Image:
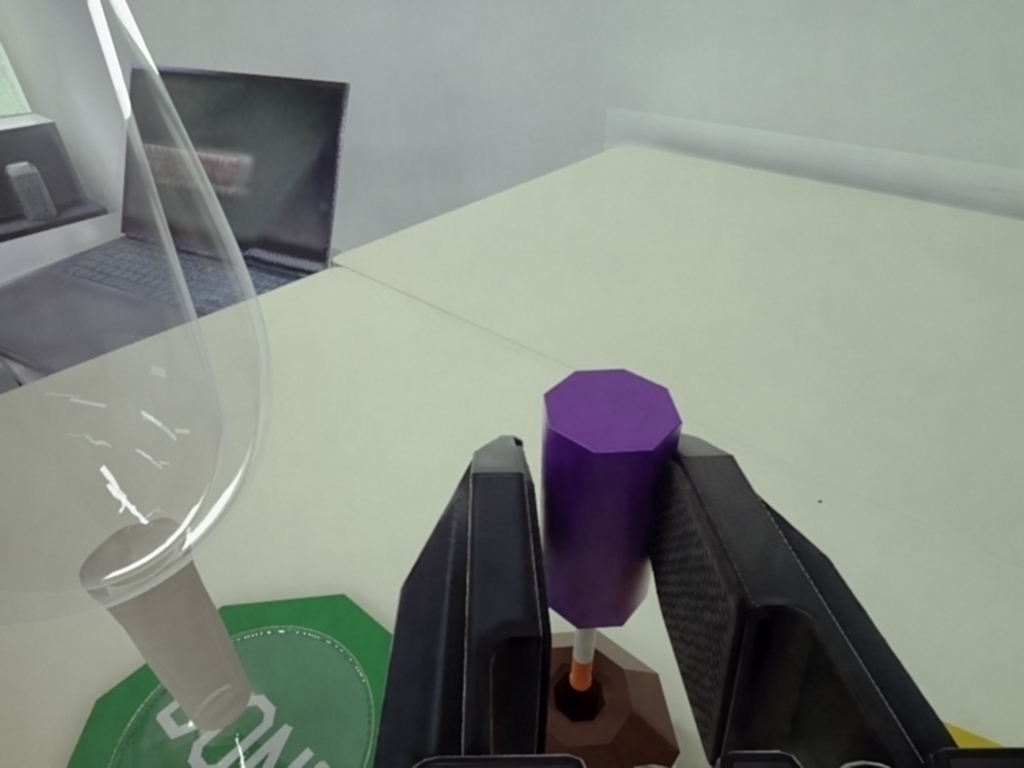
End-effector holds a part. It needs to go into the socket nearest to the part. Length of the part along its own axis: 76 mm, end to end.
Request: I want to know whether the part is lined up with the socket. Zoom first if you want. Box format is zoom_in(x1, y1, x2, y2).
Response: zoom_in(480, 568, 680, 768)
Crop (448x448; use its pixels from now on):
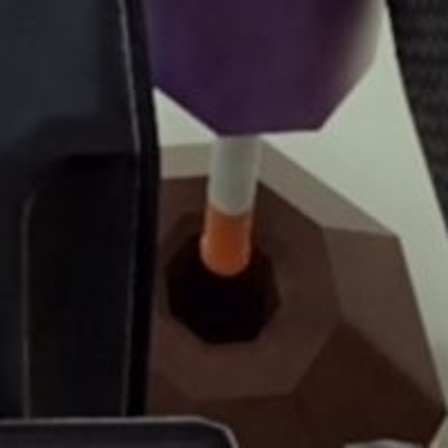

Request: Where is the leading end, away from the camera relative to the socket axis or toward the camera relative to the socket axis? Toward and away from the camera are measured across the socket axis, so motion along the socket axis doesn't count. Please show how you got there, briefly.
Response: Leading end at (223, 260), socket at (222, 278)
Gap along the axis ≈ 7.1 mm
Pushed straight in, it lands at (219, 297)
Its miss has a component of 19.4 px toward the camera
Scale that way ≈ 10.08 px/mm
Offset = 19.4 / 10.08 = 1.9 mm
So: toward

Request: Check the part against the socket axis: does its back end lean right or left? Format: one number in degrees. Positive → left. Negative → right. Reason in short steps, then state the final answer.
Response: Leading end at (223, 260)
30 mm back along its center line: (244, 76)
If it were straight, that would be at (245, 71)
The difference has a component of 0.2 px left
At about 12.41 px/mm, that's 0.2 / 12.41 = 0.0 mm
Its back end leans asin(0.0 / 30) = 0° that way
So: 0

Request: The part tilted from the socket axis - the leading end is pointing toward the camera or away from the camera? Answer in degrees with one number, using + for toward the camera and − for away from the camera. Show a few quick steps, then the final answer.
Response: If it were straight, the part would be seen about 28° from end-on
It's seen about 27° from end-on
Its back end leans 28 - 27 = 1° toward the camera, so its leading end points away from the camera
So: -1
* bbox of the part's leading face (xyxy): [201, 238, 246, 283]
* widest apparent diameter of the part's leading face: 47 px
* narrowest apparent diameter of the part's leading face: 43 px
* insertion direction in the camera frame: [0.01, 0.81, 0.59]
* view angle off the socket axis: 27°
